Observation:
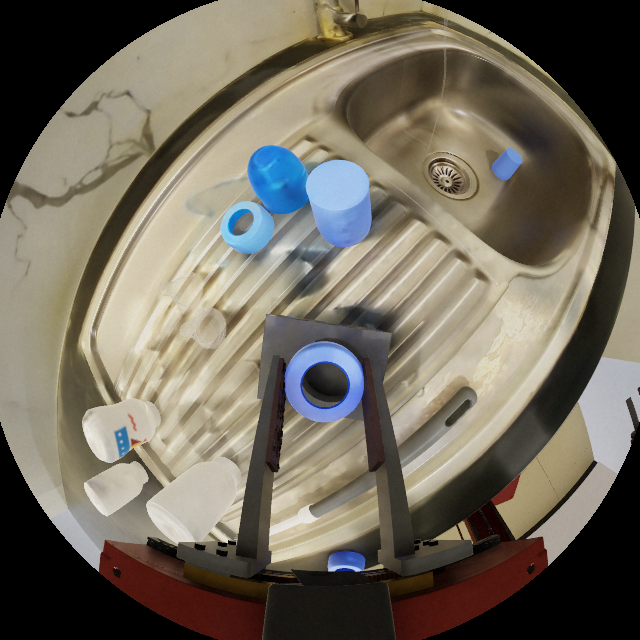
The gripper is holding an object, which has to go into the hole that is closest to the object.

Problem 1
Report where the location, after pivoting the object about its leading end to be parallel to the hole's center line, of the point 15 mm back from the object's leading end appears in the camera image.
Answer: (319, 386)
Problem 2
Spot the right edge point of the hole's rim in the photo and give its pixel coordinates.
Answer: (364, 371)
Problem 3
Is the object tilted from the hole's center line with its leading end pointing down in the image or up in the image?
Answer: Down
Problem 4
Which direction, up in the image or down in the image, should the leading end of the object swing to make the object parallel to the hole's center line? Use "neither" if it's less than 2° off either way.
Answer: Up
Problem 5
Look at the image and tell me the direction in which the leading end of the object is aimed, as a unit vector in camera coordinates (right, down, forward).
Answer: [-0.01, 0.09, 1.00]
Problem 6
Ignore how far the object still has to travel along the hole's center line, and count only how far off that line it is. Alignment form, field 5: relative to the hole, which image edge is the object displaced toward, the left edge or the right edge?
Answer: Left edge
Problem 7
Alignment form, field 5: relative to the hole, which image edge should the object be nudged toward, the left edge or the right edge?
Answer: Right edge
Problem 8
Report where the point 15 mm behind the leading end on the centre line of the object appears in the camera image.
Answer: (324, 383)
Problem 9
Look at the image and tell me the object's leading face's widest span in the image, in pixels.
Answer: 75
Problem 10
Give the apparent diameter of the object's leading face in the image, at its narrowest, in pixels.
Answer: 73
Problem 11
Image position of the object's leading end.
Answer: (323, 378)
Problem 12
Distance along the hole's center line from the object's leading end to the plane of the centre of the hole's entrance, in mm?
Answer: Can't tell exactly from nearly end-on: about 10 to 26 mm. A look from the side would help.
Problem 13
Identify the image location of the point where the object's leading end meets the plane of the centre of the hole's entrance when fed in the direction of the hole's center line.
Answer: (328, 370)
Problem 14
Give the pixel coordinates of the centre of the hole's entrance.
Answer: (330, 371)
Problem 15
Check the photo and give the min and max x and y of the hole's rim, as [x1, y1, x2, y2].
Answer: [297, 337, 363, 402]
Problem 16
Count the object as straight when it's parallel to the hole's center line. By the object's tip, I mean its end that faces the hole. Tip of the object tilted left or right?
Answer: Left
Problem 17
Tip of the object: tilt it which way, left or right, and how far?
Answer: 10° to the right
